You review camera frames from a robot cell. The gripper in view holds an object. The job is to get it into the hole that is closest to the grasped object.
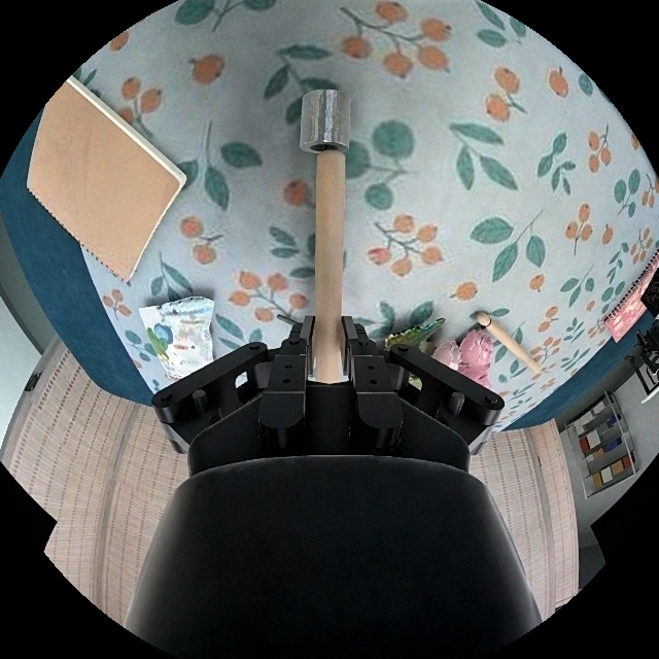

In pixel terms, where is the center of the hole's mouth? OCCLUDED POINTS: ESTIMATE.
(324, 148)
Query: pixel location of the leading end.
(331, 151)
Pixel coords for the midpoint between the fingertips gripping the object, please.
(328, 334)
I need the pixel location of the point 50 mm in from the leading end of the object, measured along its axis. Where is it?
(329, 233)
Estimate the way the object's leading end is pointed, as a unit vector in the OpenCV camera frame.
[0.02, -0.93, -0.37]
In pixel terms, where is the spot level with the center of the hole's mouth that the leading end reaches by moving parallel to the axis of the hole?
(331, 148)
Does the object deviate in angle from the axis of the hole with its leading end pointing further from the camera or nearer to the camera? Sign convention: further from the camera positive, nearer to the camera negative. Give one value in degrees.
4
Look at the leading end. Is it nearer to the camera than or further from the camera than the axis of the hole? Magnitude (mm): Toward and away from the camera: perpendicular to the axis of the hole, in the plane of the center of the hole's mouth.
Unclear from this view: probably between 5 mm nearer and 5 mm further. A closer look or another angle would help.
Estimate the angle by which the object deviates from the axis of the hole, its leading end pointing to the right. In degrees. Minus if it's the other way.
-1
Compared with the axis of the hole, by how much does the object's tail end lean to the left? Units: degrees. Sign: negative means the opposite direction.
-1
